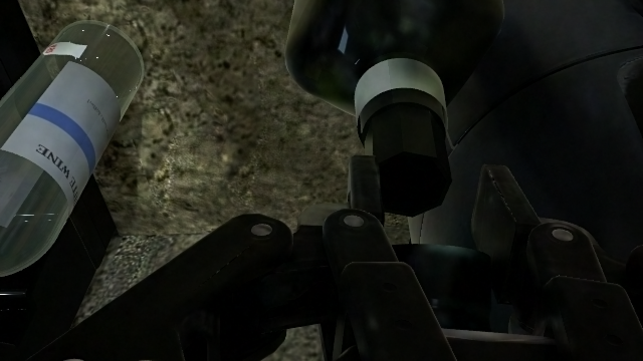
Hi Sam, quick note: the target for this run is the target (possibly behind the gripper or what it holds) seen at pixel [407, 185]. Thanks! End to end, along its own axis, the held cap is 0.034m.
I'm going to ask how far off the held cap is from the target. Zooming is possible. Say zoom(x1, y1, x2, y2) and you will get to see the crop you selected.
zoom(290, 40, 590, 340)
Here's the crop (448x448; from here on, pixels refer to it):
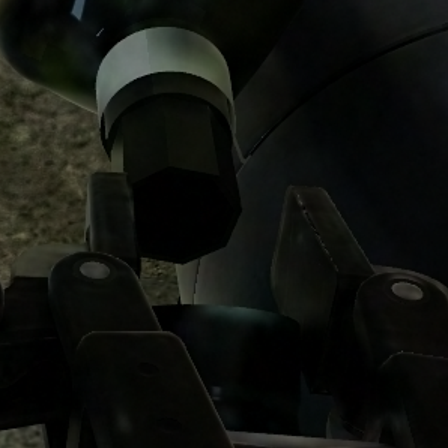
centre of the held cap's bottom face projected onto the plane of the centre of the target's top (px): (192, 209)

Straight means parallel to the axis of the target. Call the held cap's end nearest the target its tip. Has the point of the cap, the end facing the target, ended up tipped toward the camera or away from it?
Toward the camera
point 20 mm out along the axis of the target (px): (182, 287)

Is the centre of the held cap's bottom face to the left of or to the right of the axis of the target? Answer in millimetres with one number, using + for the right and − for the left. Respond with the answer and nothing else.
3

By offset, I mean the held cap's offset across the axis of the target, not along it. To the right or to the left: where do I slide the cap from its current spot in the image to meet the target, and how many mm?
To the left, 3 mm

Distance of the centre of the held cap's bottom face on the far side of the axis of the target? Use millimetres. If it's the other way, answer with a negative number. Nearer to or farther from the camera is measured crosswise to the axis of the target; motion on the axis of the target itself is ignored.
-2

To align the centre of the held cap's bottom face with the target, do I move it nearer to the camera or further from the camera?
further
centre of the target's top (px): (175, 217)
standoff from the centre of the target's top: 31 mm
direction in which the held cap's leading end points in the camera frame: [0.08, -0.95, 0.30]
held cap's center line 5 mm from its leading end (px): (206, 352)
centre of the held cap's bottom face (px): (206, 323)
